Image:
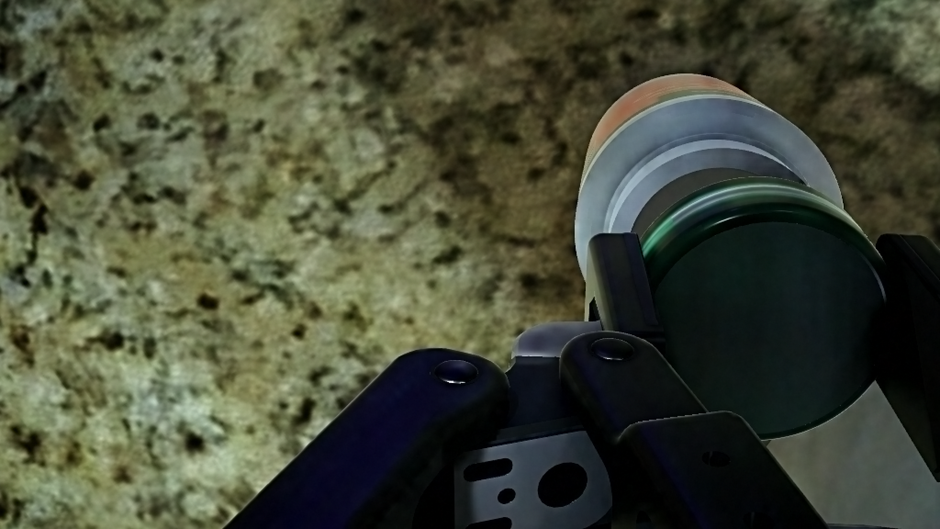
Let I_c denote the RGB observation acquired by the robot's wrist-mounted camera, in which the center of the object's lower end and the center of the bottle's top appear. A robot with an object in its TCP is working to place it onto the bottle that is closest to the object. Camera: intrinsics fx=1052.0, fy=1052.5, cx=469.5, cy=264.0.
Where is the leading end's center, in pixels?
(746, 292)
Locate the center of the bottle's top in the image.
(718, 257)
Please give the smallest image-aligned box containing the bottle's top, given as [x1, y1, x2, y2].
[607, 148, 832, 362]
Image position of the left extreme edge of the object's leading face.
(621, 292)
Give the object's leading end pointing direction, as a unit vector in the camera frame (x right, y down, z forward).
[0.05, -0.40, 0.92]
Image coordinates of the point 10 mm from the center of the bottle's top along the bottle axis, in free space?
(724, 271)
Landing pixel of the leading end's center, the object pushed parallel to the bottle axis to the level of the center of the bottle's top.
(738, 275)
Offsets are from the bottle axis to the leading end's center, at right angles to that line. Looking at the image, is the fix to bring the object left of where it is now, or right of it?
The fix is to bring it left.
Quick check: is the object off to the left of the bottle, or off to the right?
It's off to the right.
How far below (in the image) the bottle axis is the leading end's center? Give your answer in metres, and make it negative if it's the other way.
0.0030
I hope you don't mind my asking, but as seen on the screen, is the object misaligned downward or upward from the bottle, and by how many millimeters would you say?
Downward, 3.0 mm
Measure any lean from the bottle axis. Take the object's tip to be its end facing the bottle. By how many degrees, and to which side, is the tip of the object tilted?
4.5° to the left
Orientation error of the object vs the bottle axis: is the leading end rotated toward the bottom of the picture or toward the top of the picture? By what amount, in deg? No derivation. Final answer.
Up, 9.8 degrees
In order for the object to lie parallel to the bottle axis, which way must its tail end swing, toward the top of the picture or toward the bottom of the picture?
Up
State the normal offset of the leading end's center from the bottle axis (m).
0.0046 m
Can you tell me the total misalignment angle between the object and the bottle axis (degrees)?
10.8 degrees
